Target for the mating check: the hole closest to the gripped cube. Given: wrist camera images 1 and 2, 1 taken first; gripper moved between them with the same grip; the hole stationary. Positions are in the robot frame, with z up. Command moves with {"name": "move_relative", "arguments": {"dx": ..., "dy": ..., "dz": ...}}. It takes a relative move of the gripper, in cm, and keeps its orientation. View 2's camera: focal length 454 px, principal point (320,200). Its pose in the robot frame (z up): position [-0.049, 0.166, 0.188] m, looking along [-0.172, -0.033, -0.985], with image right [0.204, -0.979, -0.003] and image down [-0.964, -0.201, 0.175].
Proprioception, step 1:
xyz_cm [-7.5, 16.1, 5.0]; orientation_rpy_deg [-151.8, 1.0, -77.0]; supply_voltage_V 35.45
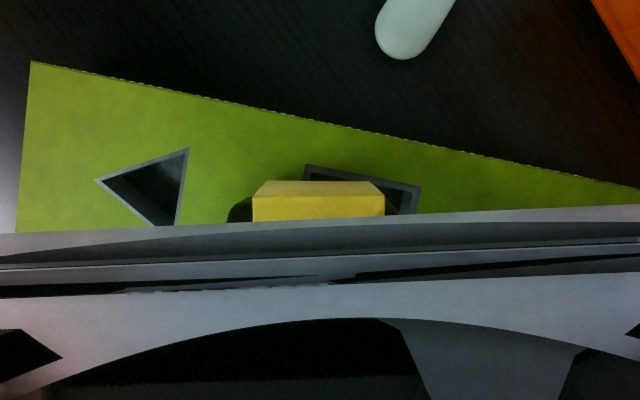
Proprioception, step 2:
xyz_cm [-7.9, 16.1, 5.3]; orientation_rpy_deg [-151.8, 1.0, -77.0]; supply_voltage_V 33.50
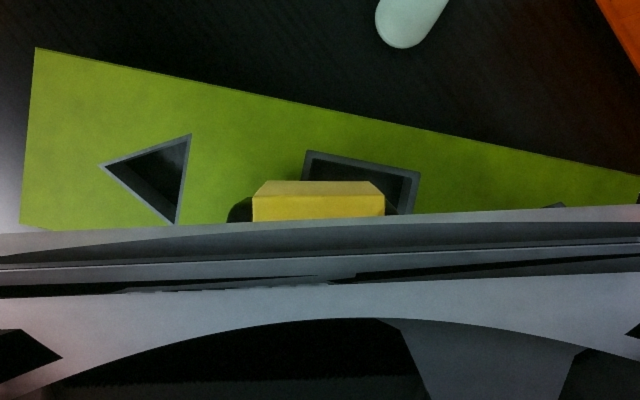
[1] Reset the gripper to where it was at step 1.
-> {"name": "move_relative", "arguments": {"dx": 0.4, "dy": 0.0, "dz": -0.3}}
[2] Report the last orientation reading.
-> [-151.8, 1.0, -77.0]
